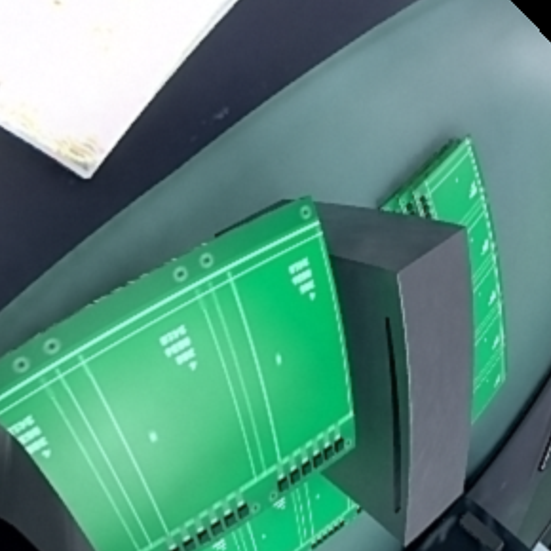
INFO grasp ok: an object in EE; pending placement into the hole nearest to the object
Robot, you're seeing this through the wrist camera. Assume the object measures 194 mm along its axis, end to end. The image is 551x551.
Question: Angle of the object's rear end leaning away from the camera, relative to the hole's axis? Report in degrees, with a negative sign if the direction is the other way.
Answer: -1
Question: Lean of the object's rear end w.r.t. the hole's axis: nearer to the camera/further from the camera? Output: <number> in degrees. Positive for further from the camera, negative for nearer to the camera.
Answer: -1
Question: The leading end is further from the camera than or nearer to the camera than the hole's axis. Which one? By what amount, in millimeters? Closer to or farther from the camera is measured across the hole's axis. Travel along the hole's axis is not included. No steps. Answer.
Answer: 20.8 mm nearer
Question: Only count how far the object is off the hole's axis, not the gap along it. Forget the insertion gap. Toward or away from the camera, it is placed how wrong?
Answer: Too much toward the camera
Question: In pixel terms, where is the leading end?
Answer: [342, 336]
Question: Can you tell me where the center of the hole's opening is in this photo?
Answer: [396, 430]
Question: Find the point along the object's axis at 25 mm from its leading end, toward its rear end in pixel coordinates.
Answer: [279, 377]
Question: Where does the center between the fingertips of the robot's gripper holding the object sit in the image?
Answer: [24, 520]
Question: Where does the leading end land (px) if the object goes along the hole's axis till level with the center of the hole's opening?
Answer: [366, 320]
